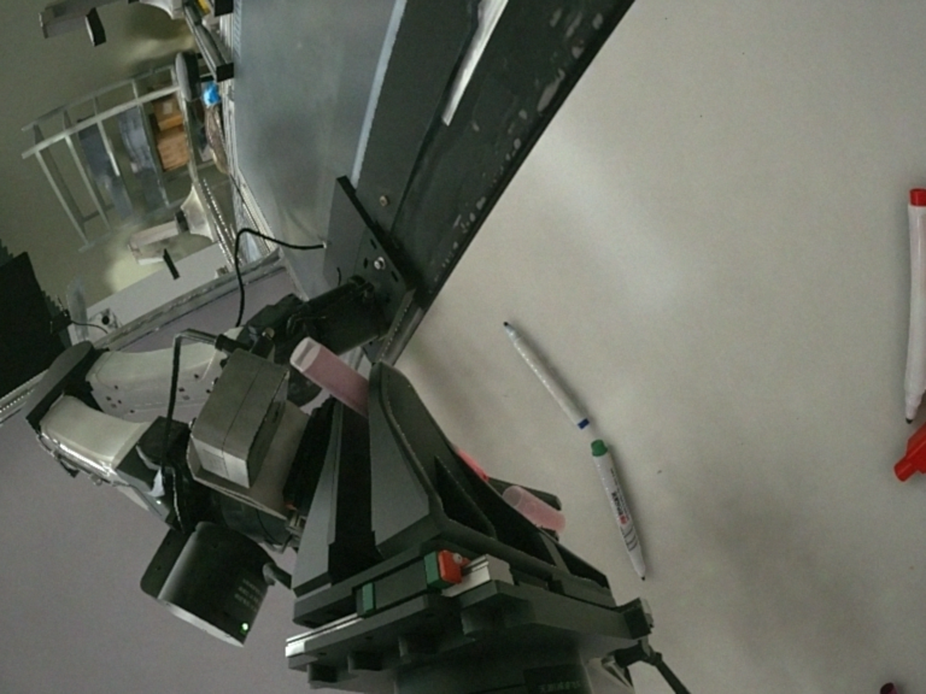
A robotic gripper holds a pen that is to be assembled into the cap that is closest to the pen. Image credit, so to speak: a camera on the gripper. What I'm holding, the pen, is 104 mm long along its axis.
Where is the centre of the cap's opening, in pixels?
(511, 497)

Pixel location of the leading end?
(486, 481)

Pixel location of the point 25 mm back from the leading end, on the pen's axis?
(451, 457)

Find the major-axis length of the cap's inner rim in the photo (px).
23

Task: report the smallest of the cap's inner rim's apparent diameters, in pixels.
17

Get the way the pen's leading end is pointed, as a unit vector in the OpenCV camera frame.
[0.64, 0.58, 0.51]

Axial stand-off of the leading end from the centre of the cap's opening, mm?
14.1 mm

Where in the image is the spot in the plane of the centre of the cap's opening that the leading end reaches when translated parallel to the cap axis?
(504, 492)

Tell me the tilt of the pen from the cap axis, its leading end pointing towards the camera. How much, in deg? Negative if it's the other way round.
0

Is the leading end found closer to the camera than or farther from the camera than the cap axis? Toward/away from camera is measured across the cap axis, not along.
Farther

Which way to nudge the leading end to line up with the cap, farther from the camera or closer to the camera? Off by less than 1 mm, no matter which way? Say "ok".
Closer

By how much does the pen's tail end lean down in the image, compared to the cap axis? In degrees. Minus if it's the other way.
0

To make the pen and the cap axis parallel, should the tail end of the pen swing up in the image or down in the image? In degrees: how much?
0 degrees
